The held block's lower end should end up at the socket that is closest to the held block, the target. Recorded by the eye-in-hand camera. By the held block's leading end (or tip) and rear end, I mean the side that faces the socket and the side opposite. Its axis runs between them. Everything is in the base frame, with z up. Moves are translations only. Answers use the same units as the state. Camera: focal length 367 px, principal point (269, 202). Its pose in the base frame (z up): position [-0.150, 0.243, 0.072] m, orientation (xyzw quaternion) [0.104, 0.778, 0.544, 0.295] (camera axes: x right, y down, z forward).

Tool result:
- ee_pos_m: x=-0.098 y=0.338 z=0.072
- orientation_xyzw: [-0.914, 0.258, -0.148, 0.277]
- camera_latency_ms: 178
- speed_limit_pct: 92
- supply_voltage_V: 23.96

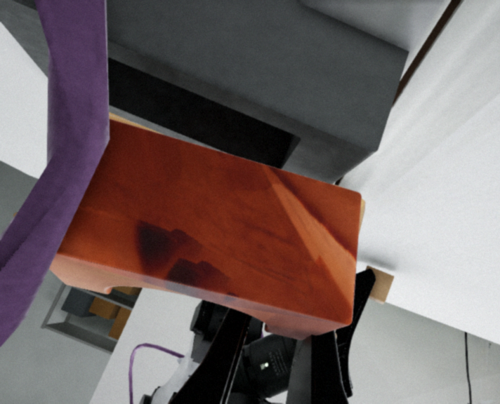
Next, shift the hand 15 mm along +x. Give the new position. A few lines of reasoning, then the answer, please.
Now at x=-0.098 y=0.338 z=0.072
Move by x=0.015 y=0.000 z=0.000
x: -0.098 + 0.015 = -0.083
y: 0.338 + 0.000 = 0.338
z: 0.072 + 0.000 = 0.072
=> x=-0.083 y=0.338 z=0.072
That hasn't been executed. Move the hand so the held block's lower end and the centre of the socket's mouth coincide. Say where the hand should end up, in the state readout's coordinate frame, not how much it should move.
x=-0.082 y=0.329 z=0.058
